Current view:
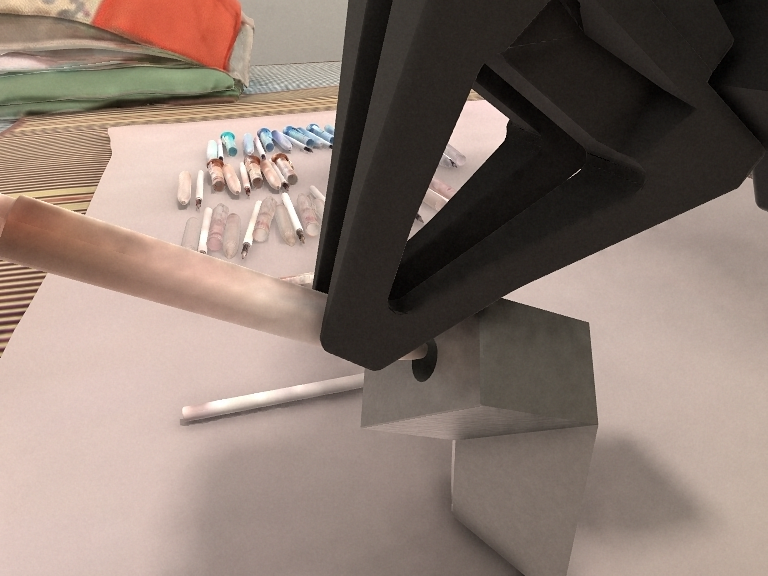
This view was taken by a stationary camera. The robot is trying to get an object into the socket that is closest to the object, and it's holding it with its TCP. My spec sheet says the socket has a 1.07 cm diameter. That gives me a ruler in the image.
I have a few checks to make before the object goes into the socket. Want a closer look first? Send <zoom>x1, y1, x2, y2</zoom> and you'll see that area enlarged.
<zoom>270, 230, 470, 430</zoom>
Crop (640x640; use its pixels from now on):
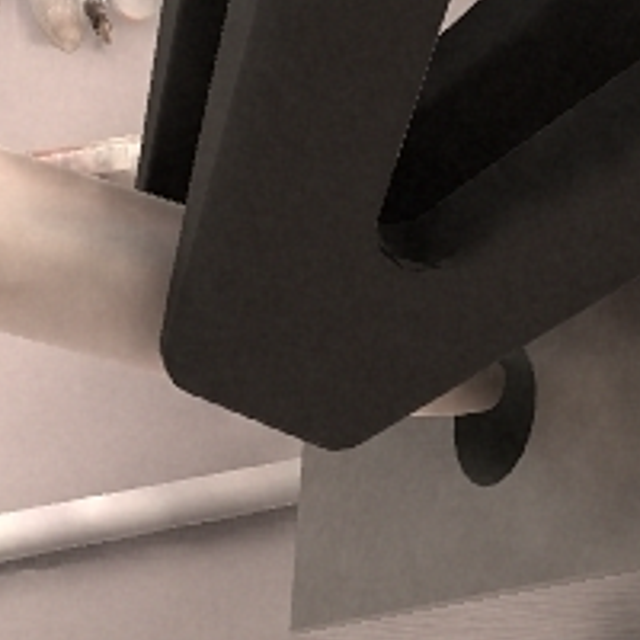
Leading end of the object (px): x=490, y=386
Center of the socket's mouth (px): x=493, y=411
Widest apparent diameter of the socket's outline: 151 px
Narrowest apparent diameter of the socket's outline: 79 px
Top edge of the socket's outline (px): x=508, y=337
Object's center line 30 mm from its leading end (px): x=108, y=272
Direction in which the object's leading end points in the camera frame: [0.84, 0.30, 0.45]
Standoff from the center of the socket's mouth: 0.9 mm
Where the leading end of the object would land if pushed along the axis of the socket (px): x=501, y=388

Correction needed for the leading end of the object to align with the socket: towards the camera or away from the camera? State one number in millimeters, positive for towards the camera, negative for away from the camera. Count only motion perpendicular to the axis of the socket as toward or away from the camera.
-0.5

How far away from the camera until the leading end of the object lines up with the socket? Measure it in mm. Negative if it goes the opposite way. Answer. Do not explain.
+0.5

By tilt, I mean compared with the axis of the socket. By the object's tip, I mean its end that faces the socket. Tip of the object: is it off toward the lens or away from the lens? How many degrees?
Away from the lens, 2°

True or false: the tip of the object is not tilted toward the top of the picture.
True

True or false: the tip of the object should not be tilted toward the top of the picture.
False
